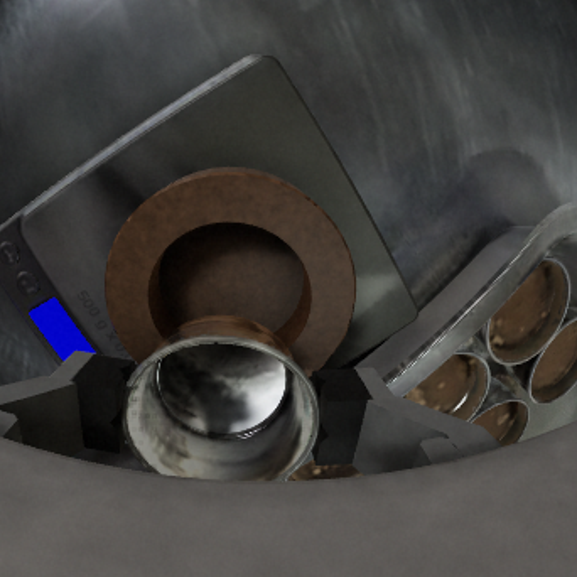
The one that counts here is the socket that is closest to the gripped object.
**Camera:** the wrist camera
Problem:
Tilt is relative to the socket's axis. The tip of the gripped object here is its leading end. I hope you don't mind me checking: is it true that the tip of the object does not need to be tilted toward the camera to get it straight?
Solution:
No

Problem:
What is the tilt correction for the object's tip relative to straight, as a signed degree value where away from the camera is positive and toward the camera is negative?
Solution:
-10°

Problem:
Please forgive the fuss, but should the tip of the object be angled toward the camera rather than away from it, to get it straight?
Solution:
Yes

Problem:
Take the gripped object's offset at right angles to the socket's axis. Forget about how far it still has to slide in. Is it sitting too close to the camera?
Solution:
No

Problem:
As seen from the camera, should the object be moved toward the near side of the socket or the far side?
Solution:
near

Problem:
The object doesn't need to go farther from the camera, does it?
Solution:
No, it doesn't.
